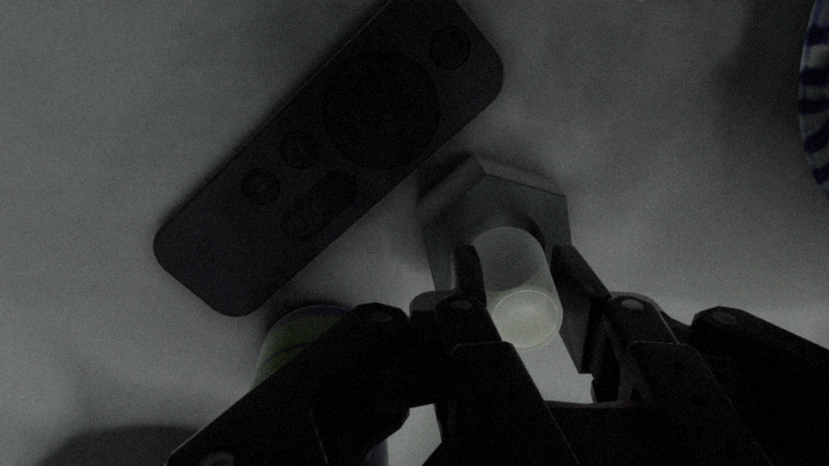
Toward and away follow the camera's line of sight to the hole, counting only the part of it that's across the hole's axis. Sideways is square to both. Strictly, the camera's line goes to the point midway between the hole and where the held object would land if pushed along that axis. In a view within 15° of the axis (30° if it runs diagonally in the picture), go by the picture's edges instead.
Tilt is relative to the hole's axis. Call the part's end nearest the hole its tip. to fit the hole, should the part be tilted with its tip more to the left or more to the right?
left

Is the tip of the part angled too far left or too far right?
Too far right

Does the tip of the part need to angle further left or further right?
Further left

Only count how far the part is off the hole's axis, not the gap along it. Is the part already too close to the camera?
No

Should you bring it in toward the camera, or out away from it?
In toward the camera
